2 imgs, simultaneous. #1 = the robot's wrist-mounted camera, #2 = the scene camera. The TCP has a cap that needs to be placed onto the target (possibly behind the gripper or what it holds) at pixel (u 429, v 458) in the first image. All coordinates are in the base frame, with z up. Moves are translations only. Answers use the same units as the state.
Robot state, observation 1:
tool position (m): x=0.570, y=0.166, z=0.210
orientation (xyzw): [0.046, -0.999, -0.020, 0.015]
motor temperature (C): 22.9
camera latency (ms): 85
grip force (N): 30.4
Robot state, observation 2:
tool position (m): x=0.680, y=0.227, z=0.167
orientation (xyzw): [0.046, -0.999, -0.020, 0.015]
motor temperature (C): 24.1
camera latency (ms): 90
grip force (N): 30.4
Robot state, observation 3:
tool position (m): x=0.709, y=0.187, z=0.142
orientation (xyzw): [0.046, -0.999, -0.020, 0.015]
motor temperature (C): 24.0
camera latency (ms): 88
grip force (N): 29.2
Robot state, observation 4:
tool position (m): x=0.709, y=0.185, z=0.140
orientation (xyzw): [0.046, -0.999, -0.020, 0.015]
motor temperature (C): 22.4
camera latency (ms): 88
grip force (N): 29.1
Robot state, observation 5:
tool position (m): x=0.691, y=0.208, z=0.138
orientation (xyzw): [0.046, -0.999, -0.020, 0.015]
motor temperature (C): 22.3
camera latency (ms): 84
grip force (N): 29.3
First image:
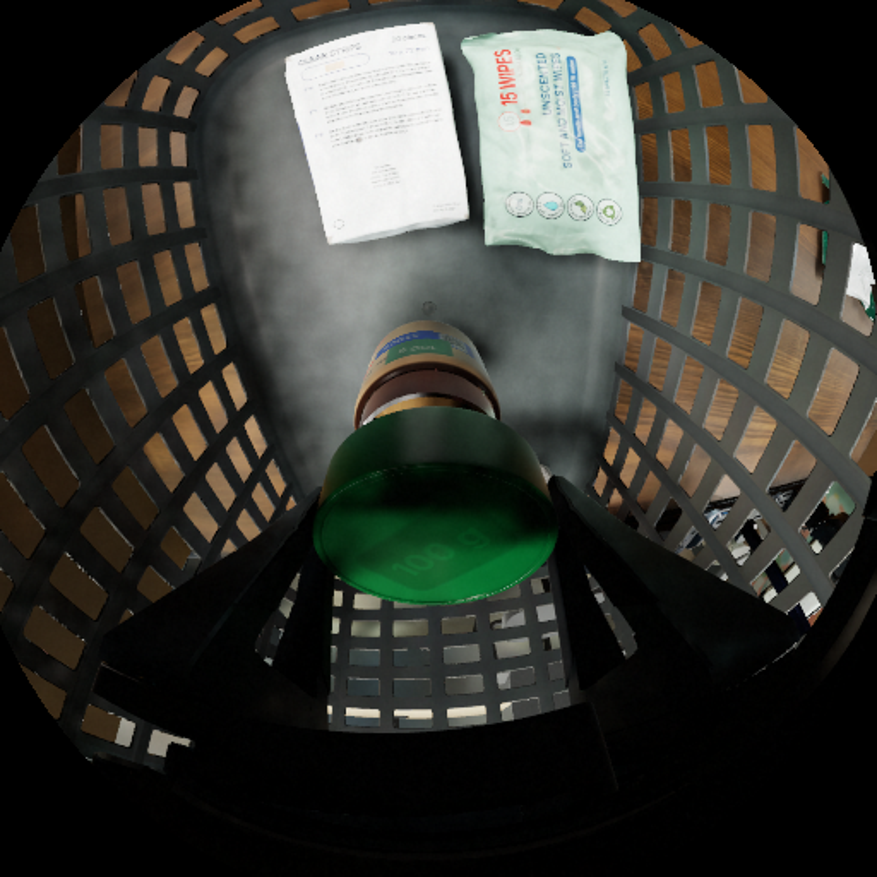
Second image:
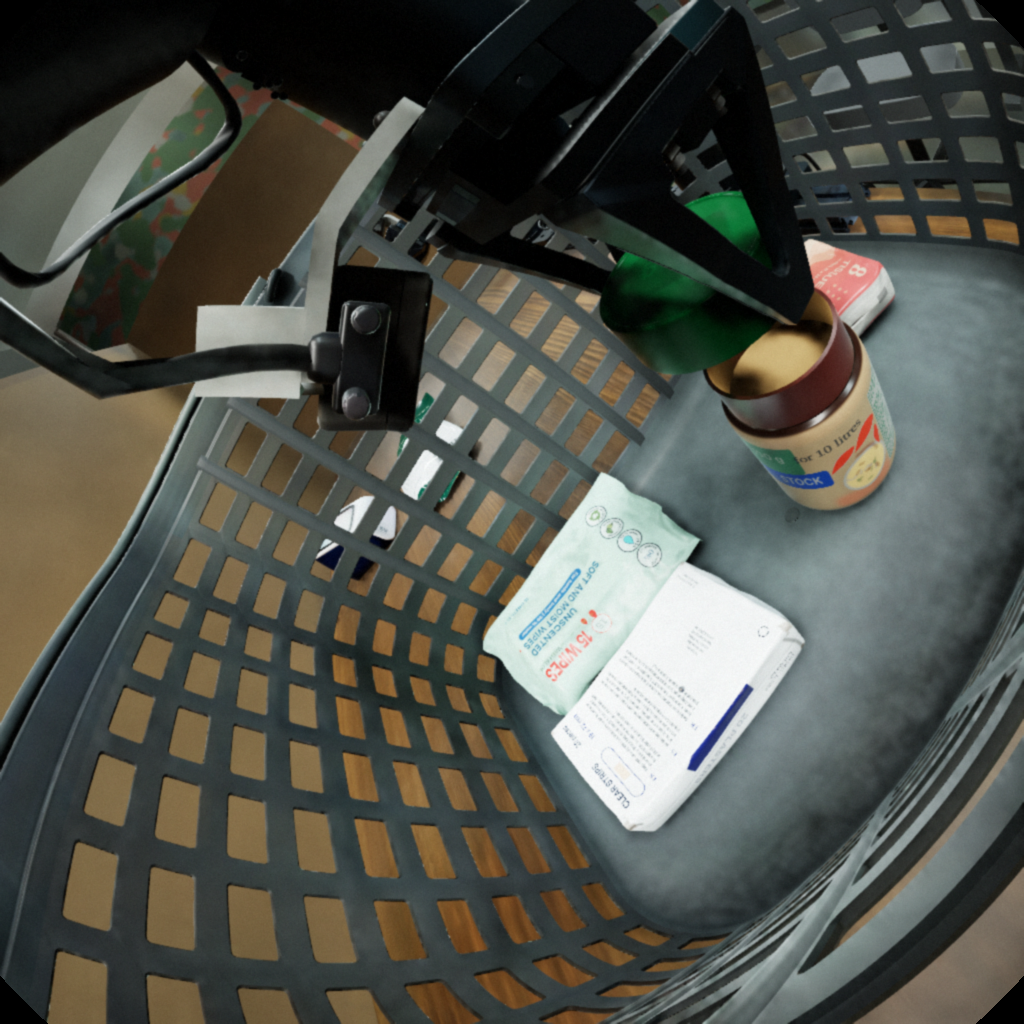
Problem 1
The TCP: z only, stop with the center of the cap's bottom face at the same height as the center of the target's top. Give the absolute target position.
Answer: x=0.691, y=0.208, z=0.108
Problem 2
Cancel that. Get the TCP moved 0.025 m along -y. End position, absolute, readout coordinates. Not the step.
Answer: x=0.691, y=0.183, z=0.138
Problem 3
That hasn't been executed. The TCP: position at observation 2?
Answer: x=0.680, y=0.227, z=0.167
